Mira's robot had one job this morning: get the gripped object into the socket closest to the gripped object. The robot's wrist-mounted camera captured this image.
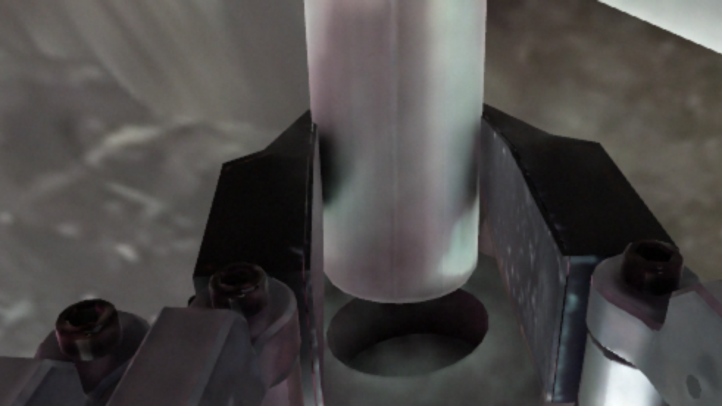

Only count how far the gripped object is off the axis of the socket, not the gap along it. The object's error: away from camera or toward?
Away from the camera.

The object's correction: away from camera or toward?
Toward the camera.

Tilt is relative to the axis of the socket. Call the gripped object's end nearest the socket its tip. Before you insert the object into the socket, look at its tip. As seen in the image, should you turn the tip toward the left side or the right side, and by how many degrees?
The right side, 7 degrees
